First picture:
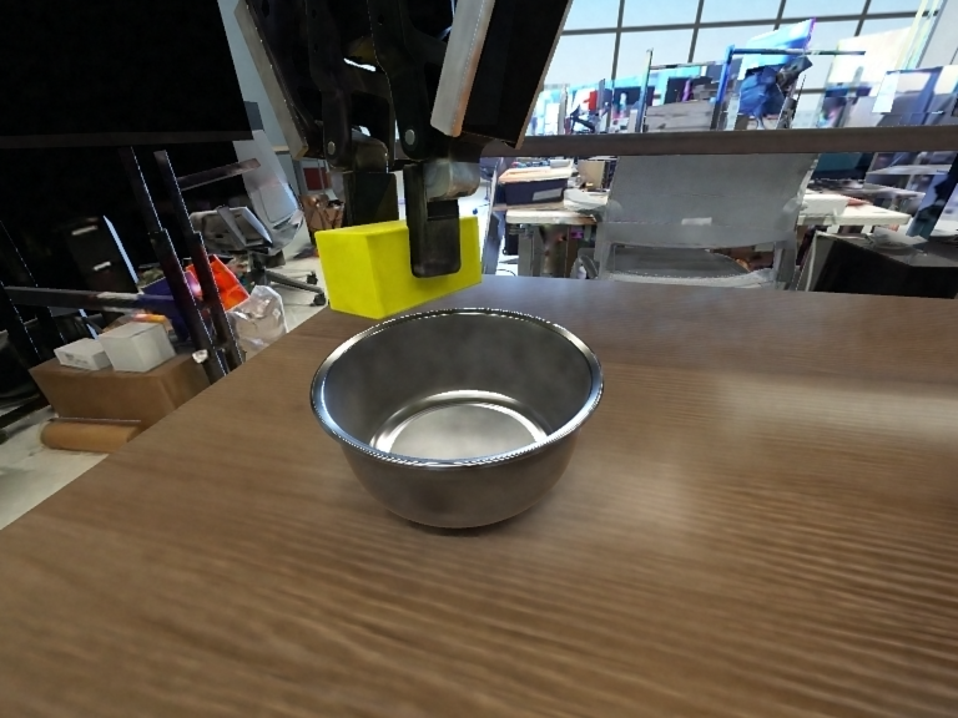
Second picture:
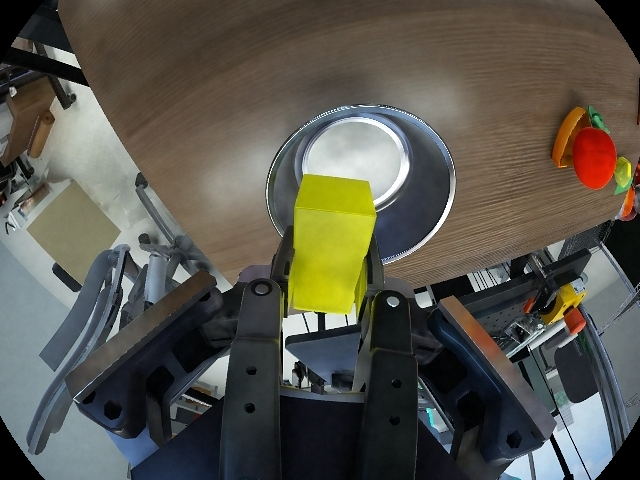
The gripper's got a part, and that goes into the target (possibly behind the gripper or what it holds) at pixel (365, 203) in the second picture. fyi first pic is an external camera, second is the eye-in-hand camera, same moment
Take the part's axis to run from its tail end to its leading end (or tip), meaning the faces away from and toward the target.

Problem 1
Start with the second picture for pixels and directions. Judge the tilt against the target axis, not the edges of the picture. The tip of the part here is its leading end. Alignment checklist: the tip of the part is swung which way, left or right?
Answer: right

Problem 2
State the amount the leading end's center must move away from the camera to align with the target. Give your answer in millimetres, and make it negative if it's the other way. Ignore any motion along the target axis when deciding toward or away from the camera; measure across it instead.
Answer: 6.2

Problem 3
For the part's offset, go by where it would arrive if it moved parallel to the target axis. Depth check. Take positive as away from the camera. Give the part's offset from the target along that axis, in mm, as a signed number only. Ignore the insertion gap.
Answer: -6.2

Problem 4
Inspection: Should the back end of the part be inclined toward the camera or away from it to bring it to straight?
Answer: The back end should be inclined 6° away from the camera.

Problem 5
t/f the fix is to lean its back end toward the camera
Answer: false

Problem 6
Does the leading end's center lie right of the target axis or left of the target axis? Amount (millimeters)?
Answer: 21.6 mm left

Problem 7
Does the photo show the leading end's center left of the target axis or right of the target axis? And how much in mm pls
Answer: 21.6 mm left

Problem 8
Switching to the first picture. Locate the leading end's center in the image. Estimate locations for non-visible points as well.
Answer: (412, 296)

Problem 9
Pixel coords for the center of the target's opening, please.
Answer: (457, 363)

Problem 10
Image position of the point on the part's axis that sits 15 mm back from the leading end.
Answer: (408, 259)

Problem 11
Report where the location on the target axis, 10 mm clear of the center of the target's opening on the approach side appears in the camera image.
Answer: (456, 342)

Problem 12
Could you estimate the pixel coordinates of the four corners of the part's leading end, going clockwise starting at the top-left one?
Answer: (330, 309), (435, 278), (482, 284), (379, 320)

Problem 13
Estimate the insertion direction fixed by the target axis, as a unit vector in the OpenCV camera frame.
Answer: [0.02, 0.87, 0.50]

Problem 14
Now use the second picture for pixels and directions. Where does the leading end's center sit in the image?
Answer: (330, 230)

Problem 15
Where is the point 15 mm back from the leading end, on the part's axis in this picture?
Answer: (328, 249)

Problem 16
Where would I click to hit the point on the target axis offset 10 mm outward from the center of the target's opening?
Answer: (368, 214)

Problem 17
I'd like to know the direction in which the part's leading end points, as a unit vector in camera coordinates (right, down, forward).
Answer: [0.07, -0.61, 0.79]

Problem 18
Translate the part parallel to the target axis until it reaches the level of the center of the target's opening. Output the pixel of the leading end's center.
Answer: (327, 201)

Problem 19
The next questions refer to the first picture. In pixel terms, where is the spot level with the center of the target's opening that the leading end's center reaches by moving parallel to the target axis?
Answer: (418, 349)
